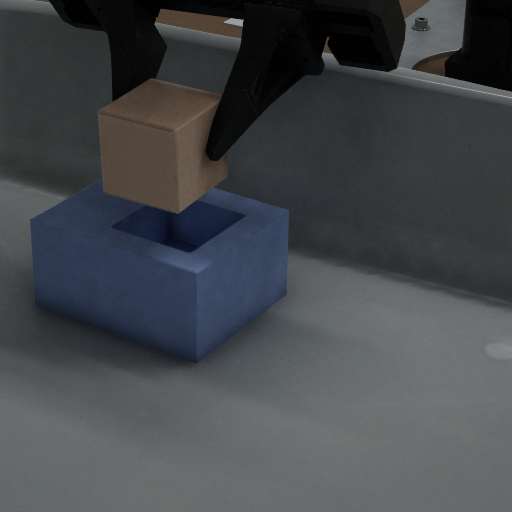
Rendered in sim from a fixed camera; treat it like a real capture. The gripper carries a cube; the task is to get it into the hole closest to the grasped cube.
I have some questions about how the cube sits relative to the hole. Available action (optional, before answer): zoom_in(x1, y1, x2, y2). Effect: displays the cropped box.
zoom_in(40, 40, 310, 310)
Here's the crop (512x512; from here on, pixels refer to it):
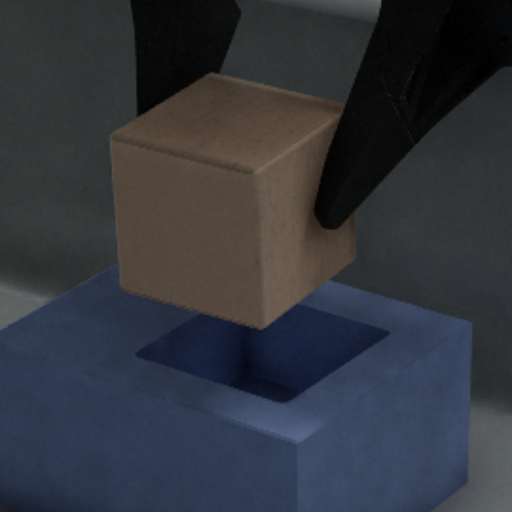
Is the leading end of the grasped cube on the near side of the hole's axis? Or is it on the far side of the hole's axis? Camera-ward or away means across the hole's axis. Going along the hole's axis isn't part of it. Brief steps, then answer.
Bottom at (239, 276), hole at (263, 343)
Gap along the axis ≈ 25.7 mm
Pushed straight in, it lands at (240, 363)
Its miss has a component of 19.9 px to the near side
Scale that way ≈ 1.68 px/mm
Offset = 19.9 / 1.68 = 11.8 mm
Final answer: near side
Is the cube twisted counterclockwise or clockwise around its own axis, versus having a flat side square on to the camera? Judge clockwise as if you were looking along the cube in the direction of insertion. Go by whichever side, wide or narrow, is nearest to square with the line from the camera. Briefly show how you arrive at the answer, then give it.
Across its bottom, its midline runs from (169, 257) to (311, 295)
Square to the camera, that would run from (153, 280) to (325, 272)
So it's rolled about 35° clockwise
Final answer: clockwise
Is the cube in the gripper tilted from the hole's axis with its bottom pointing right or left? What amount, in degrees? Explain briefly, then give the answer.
Bottom at (239, 276)
30 mm back along its center line: (234, 172)
If it were straight, that would be at (238, 170)
The difference has a component of 3.8 px left
At about 3.9 px/mm, that's 3.8 / 3.9 = 1.0 mm
Its back end leans asin(1.0 / 30) = 2° that way, so its bottom points right
Final answer: 2° right
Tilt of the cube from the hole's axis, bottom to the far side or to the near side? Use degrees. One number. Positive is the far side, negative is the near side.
2
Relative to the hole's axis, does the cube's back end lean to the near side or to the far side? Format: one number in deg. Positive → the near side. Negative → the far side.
2
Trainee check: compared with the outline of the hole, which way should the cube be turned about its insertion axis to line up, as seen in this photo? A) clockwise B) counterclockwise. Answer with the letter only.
A
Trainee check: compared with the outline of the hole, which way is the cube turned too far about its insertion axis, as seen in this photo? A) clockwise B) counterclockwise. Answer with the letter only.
B
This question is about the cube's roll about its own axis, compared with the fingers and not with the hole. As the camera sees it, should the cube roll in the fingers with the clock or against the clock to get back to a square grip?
against the clock
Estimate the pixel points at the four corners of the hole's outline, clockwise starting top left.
(131, 354), (243, 287), (392, 332), (284, 404)
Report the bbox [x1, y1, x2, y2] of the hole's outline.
[131, 287, 392, 404]
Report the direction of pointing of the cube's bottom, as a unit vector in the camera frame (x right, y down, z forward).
[0.01, 0.86, 0.50]
